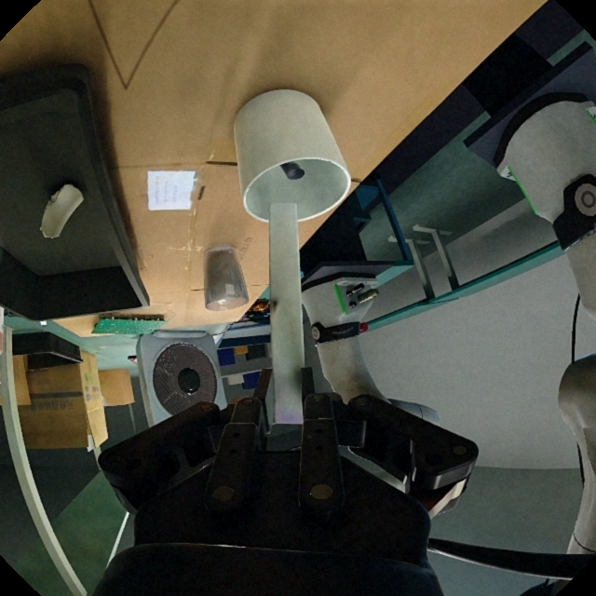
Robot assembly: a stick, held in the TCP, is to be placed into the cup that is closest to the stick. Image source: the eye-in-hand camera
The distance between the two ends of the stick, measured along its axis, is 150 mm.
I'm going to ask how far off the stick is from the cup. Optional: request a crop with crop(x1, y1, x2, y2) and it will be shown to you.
crop(130, 90, 390, 350)
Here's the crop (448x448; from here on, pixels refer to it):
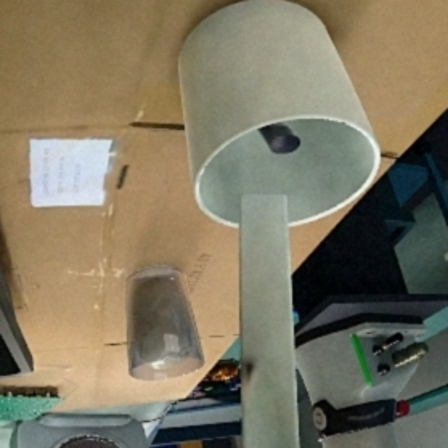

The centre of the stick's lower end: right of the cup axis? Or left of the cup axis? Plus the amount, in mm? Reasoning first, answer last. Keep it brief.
Leading end at (262, 196), cup at (289, 181)
Gap along the axis ≈ 5.8 mm
Pushed straight in, it lands at (260, 185)
Its miss has a component of 29.2 px left
Scale that way ≈ 2.32 px/mm
Offset = 29.2 / 2.32 = 12.6 mm
Answer: 12.6 mm left

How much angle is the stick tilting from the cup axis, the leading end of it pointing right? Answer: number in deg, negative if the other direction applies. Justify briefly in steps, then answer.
Leading end at (262, 196)
50 mm back along its center line: (264, 305)
If it were straight, that would be at (287, 302)
The difference has a component of 22.9 px left
At about 2.61 px/mm, that's 22.9 / 2.61 = 8.8 mm
Its tail end leans asin(8.8 / 50) = 10° that way, so its leading end points right
Answer: +10

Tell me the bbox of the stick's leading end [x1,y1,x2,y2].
[238, 192, 286, 200]

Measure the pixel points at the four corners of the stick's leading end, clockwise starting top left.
(238, 194), (286, 192), (286, 197), (239, 200)

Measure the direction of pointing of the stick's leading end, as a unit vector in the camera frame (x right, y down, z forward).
[-0.04, -0.97, 0.24]
